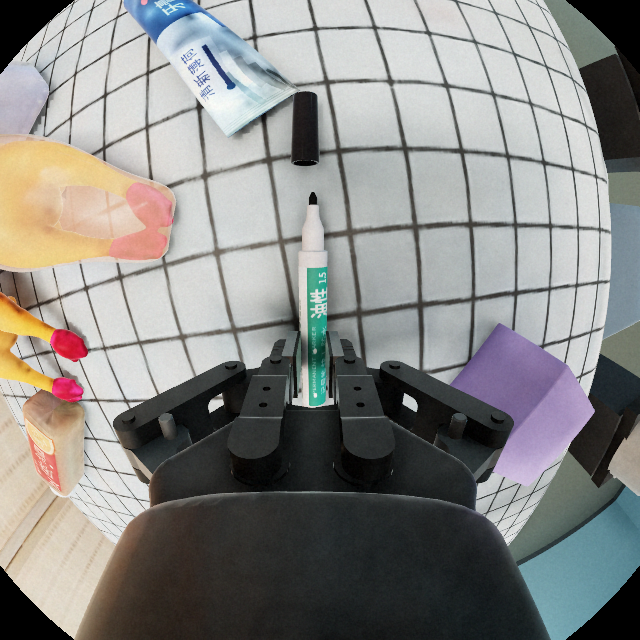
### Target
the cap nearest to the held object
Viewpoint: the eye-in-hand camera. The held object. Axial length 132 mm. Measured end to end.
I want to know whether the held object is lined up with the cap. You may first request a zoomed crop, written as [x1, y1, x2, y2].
[250, 140, 380, 270]
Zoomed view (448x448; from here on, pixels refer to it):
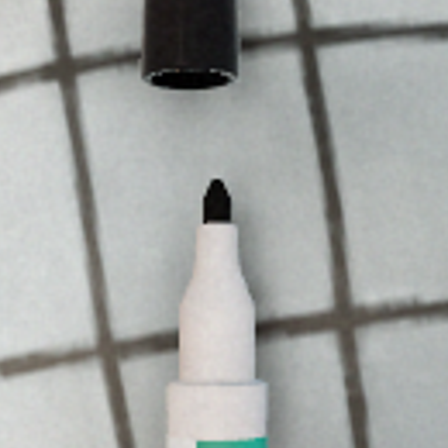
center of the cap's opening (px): (190, 79)
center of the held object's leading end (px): (217, 179)
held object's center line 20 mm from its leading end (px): (217, 308)
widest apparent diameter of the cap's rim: 78 px
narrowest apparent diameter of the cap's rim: 18 px
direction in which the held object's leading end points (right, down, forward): [0.00, -0.96, -0.29]
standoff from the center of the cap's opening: 16 mm
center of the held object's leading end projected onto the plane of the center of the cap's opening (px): (216, 80)
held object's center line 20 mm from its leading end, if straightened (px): (217, 308)
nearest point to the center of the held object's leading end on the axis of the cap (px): (190, 179)
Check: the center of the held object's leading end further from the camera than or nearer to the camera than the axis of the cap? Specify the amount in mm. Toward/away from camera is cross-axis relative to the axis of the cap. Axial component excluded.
Can't tell exactly from this view: somewhere between 2 mm nearer and 7 mm further. I'd look again from closer, or from another side.
